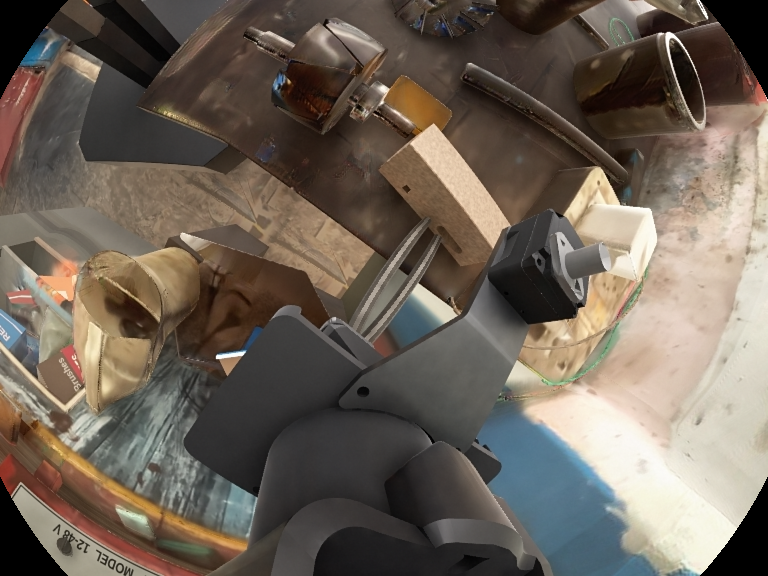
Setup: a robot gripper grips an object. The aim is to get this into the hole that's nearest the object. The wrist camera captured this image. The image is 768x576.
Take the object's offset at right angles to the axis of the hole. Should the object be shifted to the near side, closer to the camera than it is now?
No
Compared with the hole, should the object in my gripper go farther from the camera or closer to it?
It should go farther from the camera.
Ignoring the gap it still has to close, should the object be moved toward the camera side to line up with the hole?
No
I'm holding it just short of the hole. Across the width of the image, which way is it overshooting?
To the left.
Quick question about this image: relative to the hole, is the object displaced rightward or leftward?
It's displaced leftward.
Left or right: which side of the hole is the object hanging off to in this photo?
left
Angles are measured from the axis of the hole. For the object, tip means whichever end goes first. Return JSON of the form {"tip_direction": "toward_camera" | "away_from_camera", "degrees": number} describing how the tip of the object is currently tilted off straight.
{"tip_direction": "away_from_camera", "degrees": 2}
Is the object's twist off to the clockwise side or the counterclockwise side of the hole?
clockwise
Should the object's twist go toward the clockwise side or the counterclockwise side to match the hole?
counterclockwise
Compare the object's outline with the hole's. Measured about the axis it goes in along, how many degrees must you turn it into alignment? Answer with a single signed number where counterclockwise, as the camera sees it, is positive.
+12 degrees
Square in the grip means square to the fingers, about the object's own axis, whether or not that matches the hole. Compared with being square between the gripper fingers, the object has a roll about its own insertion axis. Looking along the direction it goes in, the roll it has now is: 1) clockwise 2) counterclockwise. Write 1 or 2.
1
